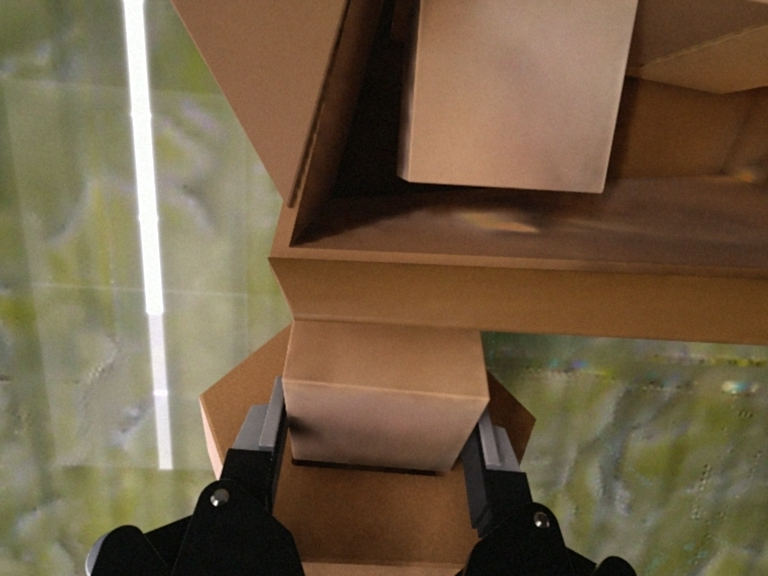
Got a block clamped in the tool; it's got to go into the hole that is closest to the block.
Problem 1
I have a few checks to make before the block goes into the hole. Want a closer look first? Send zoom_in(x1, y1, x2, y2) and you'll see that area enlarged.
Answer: zoom_in(220, 216, 580, 576)
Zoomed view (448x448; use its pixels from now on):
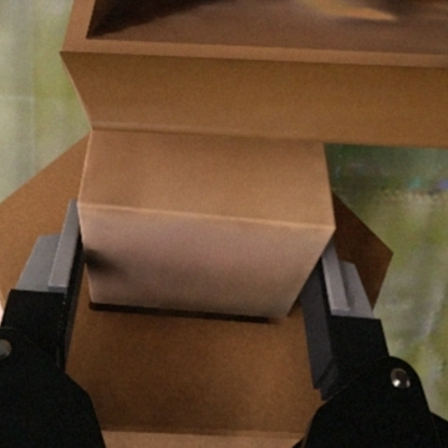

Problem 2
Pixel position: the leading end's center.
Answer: (192,220)

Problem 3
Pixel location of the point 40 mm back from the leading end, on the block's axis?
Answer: (206,153)

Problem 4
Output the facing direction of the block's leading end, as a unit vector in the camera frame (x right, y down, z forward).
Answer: [-0.11, 0.63, 0.77]

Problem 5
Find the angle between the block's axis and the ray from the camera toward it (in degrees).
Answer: 27.0°

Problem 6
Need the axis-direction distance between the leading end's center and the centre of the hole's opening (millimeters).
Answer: 8.5 mm

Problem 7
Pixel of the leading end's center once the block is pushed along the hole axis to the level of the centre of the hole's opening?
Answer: (190,237)

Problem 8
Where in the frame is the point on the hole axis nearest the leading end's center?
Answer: (192,220)

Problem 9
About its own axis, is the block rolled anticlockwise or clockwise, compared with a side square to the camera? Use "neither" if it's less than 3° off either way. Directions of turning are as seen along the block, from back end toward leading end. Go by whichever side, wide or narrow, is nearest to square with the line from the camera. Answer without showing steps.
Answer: Anticlockwise

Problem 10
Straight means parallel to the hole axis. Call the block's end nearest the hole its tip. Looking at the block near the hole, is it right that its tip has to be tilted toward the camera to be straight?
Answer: Yes

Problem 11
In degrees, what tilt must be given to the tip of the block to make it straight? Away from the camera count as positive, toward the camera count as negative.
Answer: -15.4°
